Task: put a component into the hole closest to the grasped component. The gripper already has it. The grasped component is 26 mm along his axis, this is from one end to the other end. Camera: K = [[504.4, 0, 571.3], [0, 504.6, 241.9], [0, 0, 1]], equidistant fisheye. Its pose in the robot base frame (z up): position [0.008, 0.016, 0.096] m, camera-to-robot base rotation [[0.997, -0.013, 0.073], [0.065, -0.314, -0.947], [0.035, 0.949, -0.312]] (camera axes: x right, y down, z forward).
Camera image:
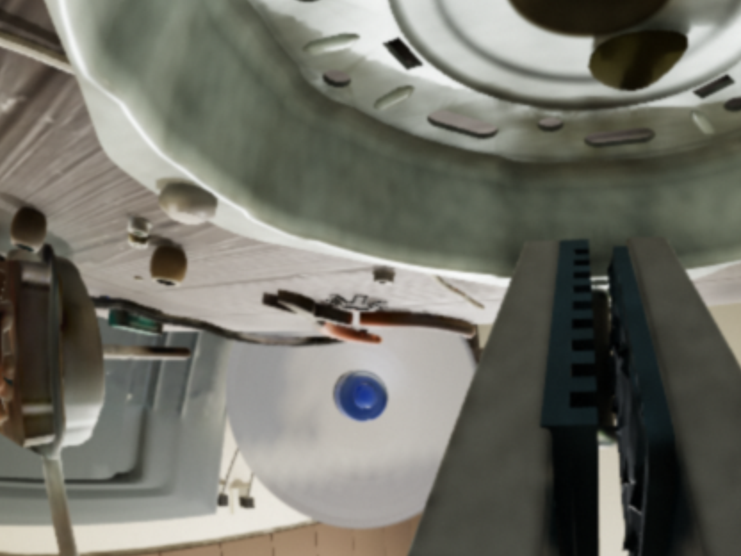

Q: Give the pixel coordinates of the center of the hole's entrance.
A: [598, 282]

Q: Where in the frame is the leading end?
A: [596, 290]

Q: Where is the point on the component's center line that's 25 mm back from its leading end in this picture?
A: [601, 440]

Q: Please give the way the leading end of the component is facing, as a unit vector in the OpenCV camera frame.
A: [-0.02, -0.86, 0.50]

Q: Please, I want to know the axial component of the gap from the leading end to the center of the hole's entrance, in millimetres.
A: 2.1 mm

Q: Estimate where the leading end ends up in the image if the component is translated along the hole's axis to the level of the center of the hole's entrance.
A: [595, 278]

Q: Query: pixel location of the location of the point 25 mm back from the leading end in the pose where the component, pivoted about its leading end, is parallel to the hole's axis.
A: [602, 441]

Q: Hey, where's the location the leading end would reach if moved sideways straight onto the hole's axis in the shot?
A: [598, 294]

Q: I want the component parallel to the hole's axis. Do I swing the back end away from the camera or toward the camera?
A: away

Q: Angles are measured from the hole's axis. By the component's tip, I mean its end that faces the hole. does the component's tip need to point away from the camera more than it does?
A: no

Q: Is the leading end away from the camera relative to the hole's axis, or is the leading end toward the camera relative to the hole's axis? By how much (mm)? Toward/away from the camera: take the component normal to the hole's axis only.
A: toward, 3.5 mm

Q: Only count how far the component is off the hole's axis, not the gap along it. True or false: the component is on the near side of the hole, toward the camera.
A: True

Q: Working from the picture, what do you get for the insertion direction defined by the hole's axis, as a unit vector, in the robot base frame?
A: [0.00, 0.00, -1.00]

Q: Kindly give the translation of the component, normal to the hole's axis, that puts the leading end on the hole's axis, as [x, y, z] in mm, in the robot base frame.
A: [0.9, -3.4, 0.0]

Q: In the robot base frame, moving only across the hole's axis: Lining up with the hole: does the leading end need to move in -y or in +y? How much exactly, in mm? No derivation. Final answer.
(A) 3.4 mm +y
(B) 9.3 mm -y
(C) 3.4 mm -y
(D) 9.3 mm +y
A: C

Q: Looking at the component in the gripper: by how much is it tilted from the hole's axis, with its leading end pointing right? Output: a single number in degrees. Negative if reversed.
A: 0

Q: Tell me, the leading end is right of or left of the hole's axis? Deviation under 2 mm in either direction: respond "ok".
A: ok

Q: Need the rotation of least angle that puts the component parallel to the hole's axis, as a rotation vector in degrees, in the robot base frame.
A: [12, 2, 0]
